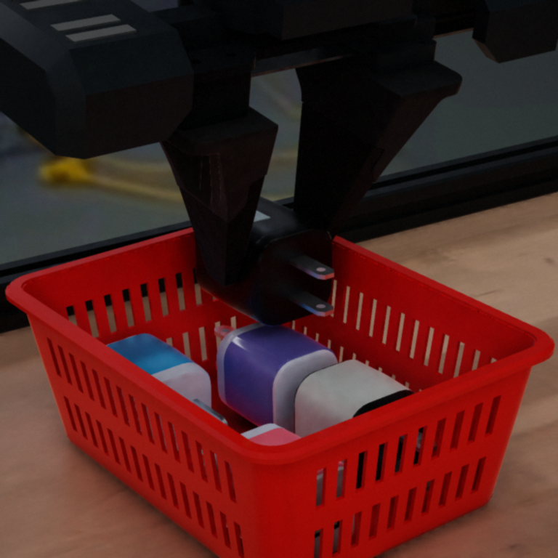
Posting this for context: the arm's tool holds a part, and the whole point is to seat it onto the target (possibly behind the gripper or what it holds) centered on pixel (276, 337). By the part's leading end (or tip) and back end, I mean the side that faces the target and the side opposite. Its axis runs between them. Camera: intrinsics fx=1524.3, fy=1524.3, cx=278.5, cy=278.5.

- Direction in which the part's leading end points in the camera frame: [0.00, 0.91, 0.41]
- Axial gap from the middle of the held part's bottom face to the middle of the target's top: 3.1 mm

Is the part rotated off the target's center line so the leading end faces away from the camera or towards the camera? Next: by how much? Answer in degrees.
0°
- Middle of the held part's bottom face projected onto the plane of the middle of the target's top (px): (263, 312)
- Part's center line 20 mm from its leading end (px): (262, 248)

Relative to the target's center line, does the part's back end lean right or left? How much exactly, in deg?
1° right
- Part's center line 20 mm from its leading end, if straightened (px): (261, 248)
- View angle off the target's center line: 64°
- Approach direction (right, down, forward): [0.02, 0.92, 0.40]
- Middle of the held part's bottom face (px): (263, 303)

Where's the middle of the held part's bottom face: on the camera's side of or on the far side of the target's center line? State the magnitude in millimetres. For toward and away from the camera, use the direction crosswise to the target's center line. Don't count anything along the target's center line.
20.1 mm to the far side

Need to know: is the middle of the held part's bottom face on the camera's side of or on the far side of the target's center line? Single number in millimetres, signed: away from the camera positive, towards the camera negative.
20.1
